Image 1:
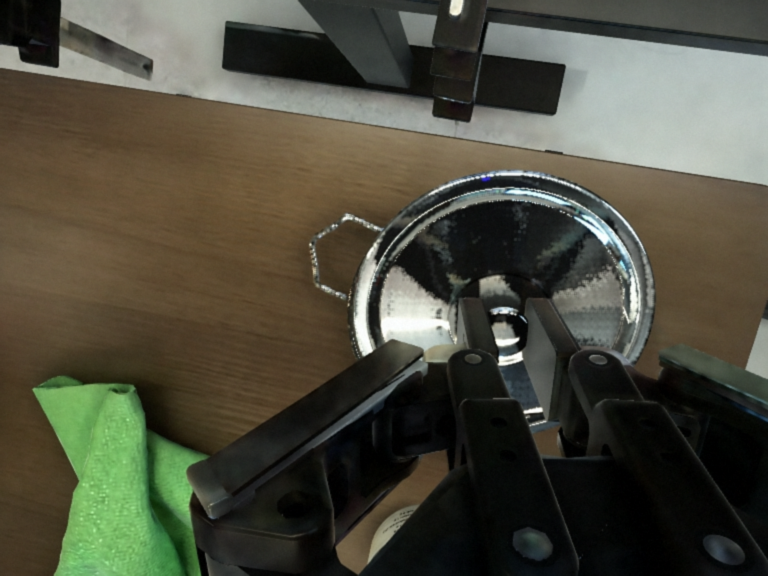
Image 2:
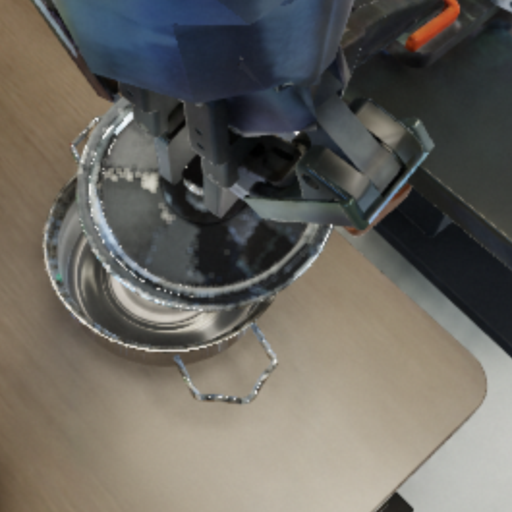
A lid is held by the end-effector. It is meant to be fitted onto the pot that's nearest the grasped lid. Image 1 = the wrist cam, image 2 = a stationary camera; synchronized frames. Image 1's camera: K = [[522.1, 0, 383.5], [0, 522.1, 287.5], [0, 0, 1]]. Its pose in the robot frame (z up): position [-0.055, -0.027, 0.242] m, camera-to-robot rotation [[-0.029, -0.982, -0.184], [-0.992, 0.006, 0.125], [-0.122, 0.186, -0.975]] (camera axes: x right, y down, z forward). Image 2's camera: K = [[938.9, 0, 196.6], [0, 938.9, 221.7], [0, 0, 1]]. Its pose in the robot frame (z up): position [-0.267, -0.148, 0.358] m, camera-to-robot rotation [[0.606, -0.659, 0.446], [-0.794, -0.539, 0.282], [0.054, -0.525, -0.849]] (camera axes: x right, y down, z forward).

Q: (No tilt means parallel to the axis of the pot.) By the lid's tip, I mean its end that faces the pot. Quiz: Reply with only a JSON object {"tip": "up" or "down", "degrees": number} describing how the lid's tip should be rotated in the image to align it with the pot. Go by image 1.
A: {"tip": "down", "degrees": 13}
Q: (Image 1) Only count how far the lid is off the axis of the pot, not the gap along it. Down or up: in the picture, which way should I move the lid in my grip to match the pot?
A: down
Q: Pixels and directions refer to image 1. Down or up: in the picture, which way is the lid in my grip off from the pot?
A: up
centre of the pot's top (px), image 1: (465, 320)
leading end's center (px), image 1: (498, 316)
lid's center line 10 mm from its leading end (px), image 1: (502, 330)
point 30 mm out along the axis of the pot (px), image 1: (468, 341)
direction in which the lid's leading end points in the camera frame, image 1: [0.08, -0.41, 0.91]
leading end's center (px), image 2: (207, 184)
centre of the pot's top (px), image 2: (166, 238)
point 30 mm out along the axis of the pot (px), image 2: (169, 198)
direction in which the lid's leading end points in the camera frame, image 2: [0.07, 0.34, 0.94]
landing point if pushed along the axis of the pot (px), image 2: (202, 234)
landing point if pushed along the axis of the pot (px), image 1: (490, 295)
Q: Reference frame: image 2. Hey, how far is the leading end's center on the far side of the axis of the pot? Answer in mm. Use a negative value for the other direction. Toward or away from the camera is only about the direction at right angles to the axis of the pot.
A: 3.5
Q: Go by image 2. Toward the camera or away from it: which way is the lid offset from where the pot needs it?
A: Away
